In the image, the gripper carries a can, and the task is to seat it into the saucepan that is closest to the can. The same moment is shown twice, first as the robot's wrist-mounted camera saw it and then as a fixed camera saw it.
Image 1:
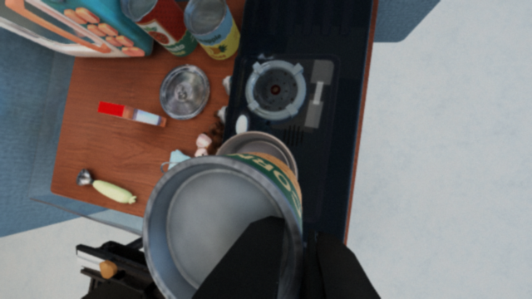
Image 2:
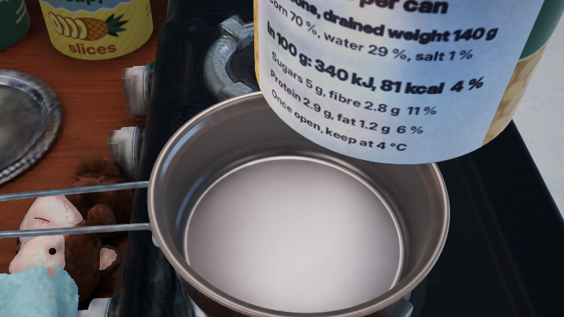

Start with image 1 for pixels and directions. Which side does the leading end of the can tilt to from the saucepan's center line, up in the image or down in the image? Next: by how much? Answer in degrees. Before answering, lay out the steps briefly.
Leading end at [254, 197]
50 mm back along its center line: [219, 237]
If it were straight, that would be at [224, 228]
The difference has a component of 9.4 px down in the image
At about 2.52 px/mm, that's 9.4 / 2.52 = 3.7 mm
Its back end leans asin(3.7 / 50) = 4° that way, so its leading end points up in the image
=> up, 4°

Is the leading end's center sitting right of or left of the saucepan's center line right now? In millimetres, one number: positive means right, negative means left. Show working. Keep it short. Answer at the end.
Leading end at [254, 197], saucepan at [252, 175]
Gap along the axis ≈ 53.6 mm
Pushed straight in, it lands at [267, 184]
Its miss has a component of 15.1 px right
Scale that way ≈ 0.91 px/mm
Offset = 15.1 / 0.91 = 16.6 mm
=> +16.6

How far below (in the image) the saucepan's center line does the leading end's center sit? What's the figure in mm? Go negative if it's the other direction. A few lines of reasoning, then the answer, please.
Leading end at [254, 197], saucepan at [252, 175]
Gap along the axis ≈ 53.6 mm
Pushed straight in, it lands at [267, 184]
Its miss has a component of 8.1 px down in the image
Scale that way ≈ 0.94 px/mm
Offset = 8.1 / 0.94 = 8.6 mm
=> +8.6

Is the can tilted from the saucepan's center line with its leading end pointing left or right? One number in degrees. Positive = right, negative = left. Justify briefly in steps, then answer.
Leading end at [254, 197]
50 mm back along its center line: [219, 237]
If it were straight, that would be at [224, 228]
The difference has a component of 5.2 px left
At about 2.31 px/mm, that's 5.2 / 2.31 = 2.3 mm
Its back end leans asin(2.3 / 50) = 3° that way, so its leading end points right
=> +3
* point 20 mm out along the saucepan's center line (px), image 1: [246, 178]
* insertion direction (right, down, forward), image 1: [0.18, 0.05, 0.98]
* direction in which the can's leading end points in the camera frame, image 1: [0.22, -0.03, 0.98]
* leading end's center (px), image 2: [385, 64]
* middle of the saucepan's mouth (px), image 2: [300, 186]
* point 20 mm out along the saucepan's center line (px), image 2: [304, 143]
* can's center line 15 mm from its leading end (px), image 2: [395, 16]
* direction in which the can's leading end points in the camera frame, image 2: [-0.01, 0.63, 0.78]
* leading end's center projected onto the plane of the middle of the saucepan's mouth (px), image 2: [356, 200]
